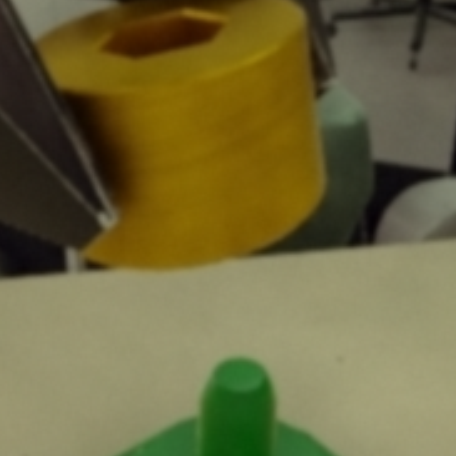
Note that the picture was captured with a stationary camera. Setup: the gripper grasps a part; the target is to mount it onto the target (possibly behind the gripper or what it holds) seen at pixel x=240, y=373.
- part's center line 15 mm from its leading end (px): (165, 53)

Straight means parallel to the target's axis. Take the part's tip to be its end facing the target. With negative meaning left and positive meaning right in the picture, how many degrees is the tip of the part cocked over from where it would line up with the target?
11°

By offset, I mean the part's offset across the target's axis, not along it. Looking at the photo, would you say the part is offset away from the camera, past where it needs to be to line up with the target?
No

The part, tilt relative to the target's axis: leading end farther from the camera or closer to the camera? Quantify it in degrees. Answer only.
farther, 1°
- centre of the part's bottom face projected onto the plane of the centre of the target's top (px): (188, 384)

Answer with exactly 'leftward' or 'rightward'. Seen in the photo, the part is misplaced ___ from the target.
leftward

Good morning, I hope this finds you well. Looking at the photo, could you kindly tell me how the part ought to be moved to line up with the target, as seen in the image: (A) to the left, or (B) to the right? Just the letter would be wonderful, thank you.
B
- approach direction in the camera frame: [-0.06, 0.91, 0.40]
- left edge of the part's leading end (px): (63, 213)
